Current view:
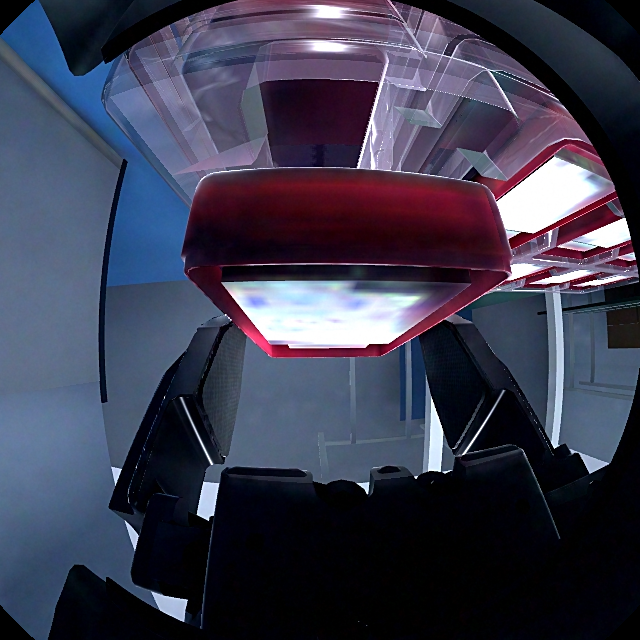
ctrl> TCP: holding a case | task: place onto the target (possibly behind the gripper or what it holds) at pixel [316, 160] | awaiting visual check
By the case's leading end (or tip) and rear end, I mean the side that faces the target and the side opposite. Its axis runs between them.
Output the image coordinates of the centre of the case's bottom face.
(333, 281)
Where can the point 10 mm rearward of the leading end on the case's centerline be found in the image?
(334, 309)
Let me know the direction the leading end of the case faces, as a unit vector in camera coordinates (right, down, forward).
[-0.01, -0.97, 0.25]
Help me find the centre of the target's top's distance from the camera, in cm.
12.7 cm
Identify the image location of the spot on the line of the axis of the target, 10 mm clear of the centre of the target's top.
(317, 180)
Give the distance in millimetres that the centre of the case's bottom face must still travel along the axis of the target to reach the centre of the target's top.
52.6 mm
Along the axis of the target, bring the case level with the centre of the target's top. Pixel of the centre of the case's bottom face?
(327, 154)
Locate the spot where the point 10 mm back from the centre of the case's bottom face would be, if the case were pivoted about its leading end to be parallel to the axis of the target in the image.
(334, 310)
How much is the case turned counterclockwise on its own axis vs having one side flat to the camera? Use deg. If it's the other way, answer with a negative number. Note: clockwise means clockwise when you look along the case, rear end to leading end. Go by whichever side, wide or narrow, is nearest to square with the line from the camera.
-5
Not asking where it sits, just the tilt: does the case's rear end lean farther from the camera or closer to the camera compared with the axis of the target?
Closer
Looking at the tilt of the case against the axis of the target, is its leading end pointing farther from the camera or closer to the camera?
Farther
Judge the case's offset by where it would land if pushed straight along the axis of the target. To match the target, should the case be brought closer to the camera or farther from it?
Farther
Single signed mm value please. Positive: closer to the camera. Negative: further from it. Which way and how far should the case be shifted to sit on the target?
-3.8
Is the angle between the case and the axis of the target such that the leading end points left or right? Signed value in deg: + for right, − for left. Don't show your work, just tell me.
1
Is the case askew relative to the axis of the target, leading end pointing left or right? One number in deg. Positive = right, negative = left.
1
